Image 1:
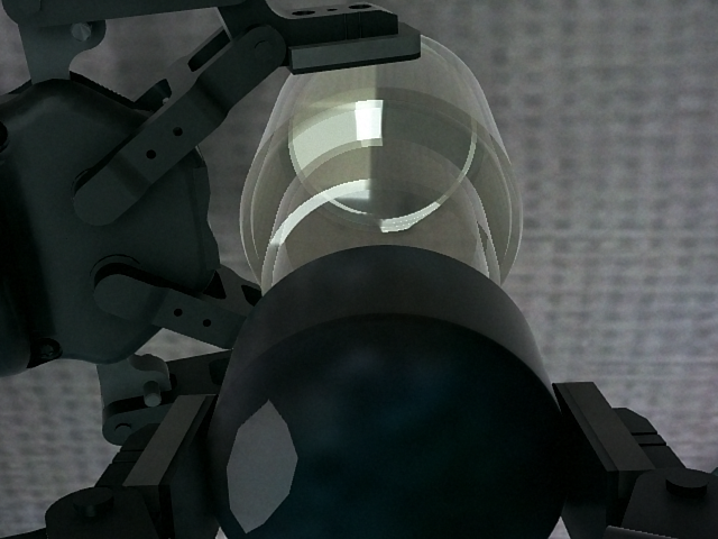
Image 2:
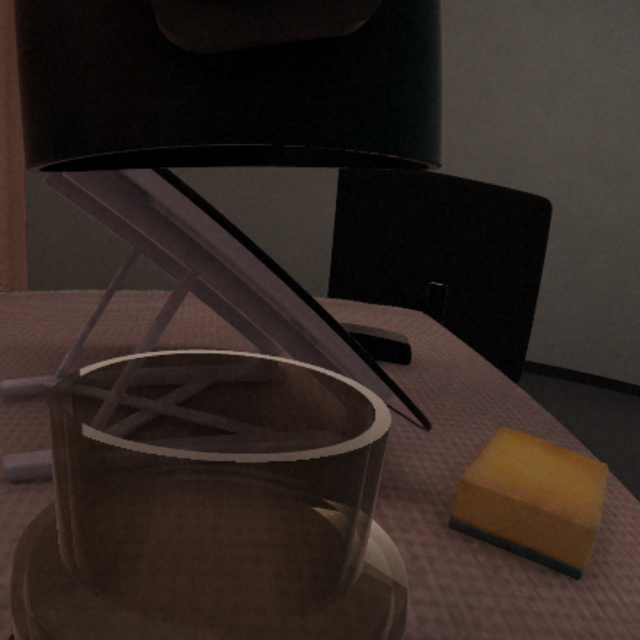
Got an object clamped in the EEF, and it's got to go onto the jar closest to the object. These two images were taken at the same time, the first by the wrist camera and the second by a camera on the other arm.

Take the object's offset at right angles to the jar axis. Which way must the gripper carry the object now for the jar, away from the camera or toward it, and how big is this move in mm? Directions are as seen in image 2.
Toward the camera, 0.9 mm.

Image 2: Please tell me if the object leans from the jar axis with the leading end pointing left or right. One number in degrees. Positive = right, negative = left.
4

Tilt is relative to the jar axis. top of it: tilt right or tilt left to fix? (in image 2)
right

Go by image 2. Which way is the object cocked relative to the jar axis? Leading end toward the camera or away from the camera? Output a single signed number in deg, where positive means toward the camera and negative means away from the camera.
0
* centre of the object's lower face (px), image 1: [384, 388]
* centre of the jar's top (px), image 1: [380, 290]
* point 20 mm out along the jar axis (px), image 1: [380, 336]
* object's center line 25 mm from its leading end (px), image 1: [386, 469]
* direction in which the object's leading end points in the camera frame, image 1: [0.02, -0.41, 0.91]
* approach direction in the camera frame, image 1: [0.02, -0.47, 0.88]
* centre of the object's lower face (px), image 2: [233, 158]
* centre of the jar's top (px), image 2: [220, 392]
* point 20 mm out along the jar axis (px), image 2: [226, 270]
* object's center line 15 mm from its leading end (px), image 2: [230, 65]
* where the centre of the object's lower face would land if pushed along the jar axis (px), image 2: [222, 390]
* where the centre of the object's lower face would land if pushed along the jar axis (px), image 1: [384, 291]

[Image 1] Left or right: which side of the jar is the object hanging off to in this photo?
right
